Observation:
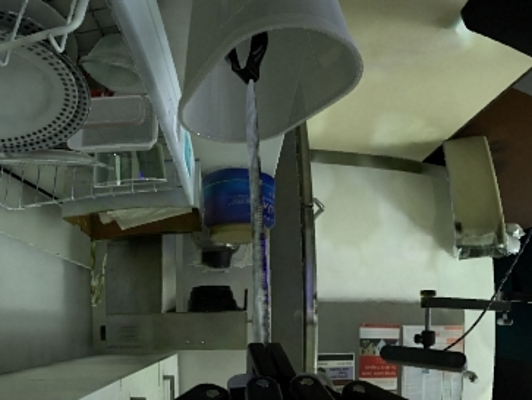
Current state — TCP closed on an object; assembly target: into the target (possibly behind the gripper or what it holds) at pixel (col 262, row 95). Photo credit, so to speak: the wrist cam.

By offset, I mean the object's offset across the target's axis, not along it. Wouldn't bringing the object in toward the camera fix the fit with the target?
No
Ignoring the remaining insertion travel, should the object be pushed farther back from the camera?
Yes.
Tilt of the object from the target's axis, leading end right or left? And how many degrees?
Left, 1 degree
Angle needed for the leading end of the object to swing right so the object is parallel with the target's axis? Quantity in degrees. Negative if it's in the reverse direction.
1
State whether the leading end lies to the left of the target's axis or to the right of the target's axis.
Left
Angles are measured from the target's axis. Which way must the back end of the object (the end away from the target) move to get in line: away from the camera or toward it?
Away from the camera
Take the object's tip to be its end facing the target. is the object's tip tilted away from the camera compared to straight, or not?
yes
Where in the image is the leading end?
(250, 81)
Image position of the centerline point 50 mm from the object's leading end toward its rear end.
(253, 129)
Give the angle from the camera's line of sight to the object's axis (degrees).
39 degrees
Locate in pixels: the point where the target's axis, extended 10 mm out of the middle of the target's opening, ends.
(263, 106)
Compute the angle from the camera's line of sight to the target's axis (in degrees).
54 degrees
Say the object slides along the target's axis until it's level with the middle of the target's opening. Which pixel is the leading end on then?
(250, 80)
